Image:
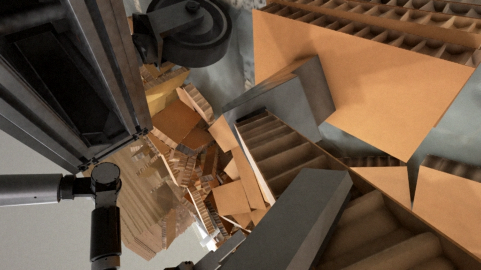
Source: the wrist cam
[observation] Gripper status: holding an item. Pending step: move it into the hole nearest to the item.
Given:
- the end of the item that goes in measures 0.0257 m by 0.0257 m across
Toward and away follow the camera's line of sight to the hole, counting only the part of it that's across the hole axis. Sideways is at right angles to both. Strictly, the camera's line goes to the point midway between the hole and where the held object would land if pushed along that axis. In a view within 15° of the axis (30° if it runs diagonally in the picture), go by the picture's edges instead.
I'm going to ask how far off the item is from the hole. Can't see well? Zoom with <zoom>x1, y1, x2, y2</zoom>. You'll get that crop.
<zoom>180, 100, 330, 250</zoom>
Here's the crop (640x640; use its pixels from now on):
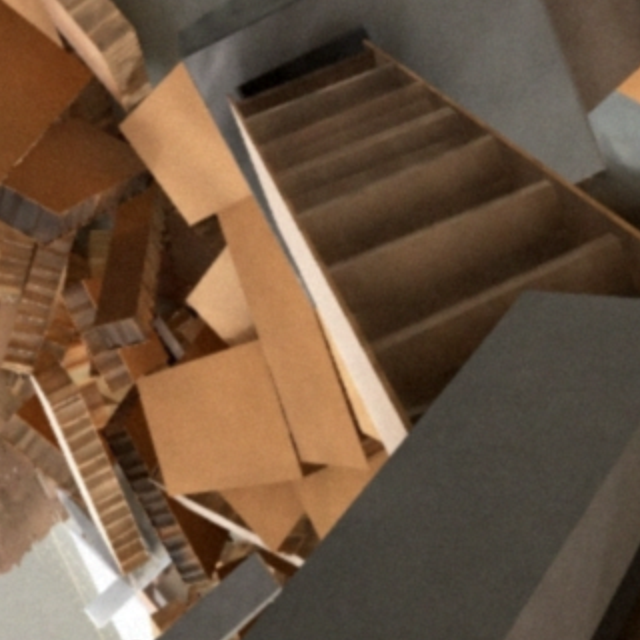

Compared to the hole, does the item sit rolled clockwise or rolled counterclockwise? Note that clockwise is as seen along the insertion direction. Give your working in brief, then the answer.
Across its leading end, its midline runs from [252, 160] to [387, 106]
Matched to the hole, that would run from [255, 167] to [384, 99]
So it's rolled about 6° clockwise
Final answer: Clockwise

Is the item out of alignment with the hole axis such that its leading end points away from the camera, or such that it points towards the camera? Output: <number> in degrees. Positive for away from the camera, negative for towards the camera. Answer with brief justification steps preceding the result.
If it were straight, the item would be seen about 21° from end-on
It's seen about 20° from end-on
Its back end leans 21 - 20 = 1° towards the camera, so its leading end points away from the camera
Final answer: 1

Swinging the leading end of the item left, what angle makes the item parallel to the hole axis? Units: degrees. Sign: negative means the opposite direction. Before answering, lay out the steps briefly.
Leading end at [319, 133]
50 mm back along its center line: [404, 239]
If it were straight, that would be at [382, 256]
The difference has a component of 27.5 px right
At about 7.84 px/mm, that's 27.5 / 7.84 = 3.5 mm
Its back end leans asin(3.5 / 50) = 4° that way, so its leading end points left
Final answer: -4

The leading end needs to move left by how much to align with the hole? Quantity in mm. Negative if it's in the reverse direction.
-3.2

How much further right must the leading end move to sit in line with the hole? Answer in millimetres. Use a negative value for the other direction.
3.2

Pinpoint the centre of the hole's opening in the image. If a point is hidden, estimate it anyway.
[332, 118]

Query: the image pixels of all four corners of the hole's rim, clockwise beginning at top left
[234, 88], [369, 20], [426, 146], [297, 209]

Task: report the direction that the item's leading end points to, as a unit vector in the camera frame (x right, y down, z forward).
[-0.16, -0.29, 0.94]

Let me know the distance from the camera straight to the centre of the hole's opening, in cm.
17.8 cm

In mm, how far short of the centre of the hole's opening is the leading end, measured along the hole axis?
4.8 mm

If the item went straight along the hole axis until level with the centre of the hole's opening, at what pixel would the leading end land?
[315, 124]

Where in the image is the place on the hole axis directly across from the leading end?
[337, 126]
